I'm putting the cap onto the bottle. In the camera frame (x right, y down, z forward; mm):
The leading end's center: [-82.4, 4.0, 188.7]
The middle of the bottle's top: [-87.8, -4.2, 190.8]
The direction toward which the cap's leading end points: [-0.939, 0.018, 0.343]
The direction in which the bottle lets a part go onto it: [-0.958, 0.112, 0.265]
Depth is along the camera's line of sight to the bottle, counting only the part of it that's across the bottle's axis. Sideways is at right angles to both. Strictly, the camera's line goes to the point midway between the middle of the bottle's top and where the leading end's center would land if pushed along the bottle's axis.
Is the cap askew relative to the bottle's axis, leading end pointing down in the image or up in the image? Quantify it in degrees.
up, 4.9°
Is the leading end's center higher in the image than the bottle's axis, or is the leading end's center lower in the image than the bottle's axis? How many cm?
lower, 0.87 cm
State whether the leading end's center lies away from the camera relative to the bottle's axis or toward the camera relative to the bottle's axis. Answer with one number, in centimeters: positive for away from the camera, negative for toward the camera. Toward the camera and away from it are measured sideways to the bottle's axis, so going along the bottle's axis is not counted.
-0.14
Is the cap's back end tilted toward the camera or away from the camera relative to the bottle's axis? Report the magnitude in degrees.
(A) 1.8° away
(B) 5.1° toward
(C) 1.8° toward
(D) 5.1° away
B
